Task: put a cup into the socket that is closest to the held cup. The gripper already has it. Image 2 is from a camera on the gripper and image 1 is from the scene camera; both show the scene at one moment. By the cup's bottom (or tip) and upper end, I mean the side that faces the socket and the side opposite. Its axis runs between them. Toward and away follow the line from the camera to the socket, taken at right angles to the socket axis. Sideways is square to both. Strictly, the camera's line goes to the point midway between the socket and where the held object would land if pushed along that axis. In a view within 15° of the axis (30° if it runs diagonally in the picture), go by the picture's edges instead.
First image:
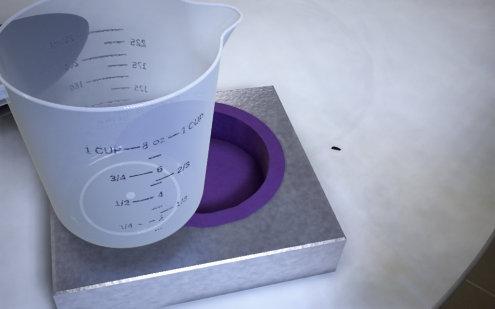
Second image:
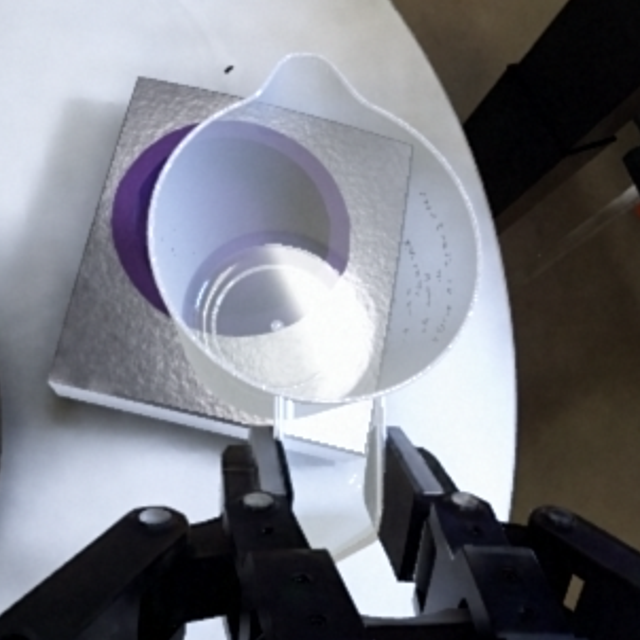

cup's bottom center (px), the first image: [130, 196]
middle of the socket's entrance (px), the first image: [198, 156]
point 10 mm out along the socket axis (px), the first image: [199, 143]
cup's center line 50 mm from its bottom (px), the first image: [119, 114]
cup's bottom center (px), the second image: [276, 327]
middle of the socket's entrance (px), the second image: [233, 221]
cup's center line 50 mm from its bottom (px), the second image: [299, 280]
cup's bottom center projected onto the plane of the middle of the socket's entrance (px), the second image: [274, 330]
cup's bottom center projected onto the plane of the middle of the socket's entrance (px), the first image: [131, 202]

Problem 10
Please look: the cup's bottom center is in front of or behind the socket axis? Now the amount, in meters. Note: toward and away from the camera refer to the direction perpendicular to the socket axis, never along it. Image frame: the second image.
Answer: in front, 0.033 m

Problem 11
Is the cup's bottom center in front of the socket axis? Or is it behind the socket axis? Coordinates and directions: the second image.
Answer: in front

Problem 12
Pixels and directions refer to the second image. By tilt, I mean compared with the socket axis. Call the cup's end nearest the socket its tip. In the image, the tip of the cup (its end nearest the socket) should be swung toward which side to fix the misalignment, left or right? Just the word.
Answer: left
